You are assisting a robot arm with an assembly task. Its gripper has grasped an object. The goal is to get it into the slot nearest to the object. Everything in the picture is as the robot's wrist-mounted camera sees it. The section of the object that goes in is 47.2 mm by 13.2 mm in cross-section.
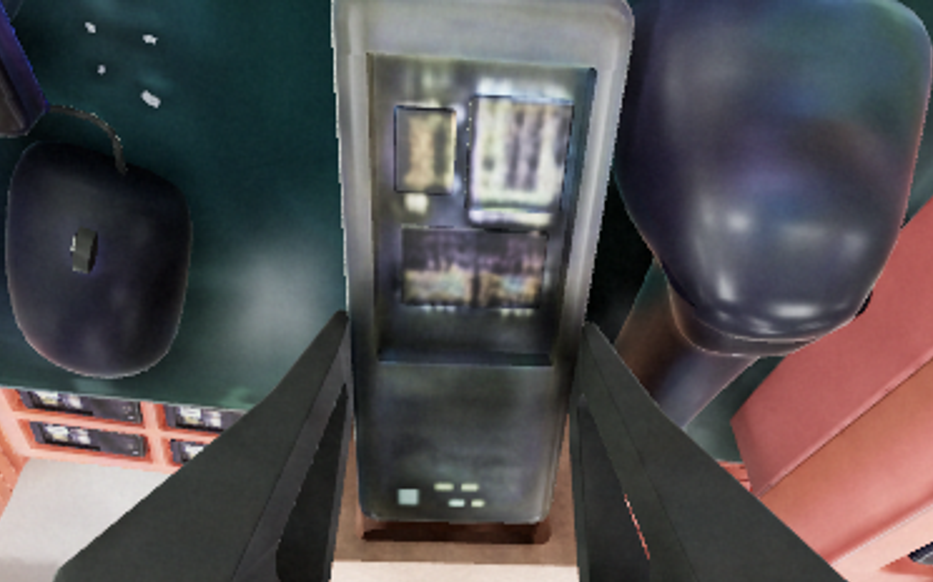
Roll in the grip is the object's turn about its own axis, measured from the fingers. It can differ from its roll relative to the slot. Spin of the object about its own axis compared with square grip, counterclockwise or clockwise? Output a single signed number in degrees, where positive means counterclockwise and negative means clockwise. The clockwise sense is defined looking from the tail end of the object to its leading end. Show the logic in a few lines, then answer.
Across its leading end, its midline runs from (367, 507) to (541, 509)
Square in the fingers, that would run from (367, 505) to (541, 511)
So it's rolled about 1° counterclockwise
Answer: 1
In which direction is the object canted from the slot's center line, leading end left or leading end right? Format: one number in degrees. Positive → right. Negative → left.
3
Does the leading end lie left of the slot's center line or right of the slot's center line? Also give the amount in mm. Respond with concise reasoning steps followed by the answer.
Leading end at (455, 508), slot at (454, 515)
Gap along the axis ≈ 3.4 mm
Pushed straight in, it lands at (454, 515)
Its miss has a component of 0.1 px right
Scale that way ≈ 3.89 px/mm
Offset = 0.1 / 3.89 = 0.0 mm
Answer: 0.0 mm
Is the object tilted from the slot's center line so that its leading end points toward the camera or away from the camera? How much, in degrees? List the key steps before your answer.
Leading end at (455, 508)
50 mm back along its center line: (465, 334)
If it were straight, that would be at (472, 380)
The difference has a component of 52.0 px away from the camera
At about 3.64 px/mm, that's 52.0 / 3.64 = 14.3 mm
Its tail end leans asin(14.3 / 50) = 17° that way, so its leading end points toward the camera
Answer: toward, 17°
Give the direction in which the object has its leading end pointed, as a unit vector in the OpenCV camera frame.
[-0.06, 0.82, 0.56]
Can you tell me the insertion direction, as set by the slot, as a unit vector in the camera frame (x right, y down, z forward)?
[-0.10, 0.62, 0.78]
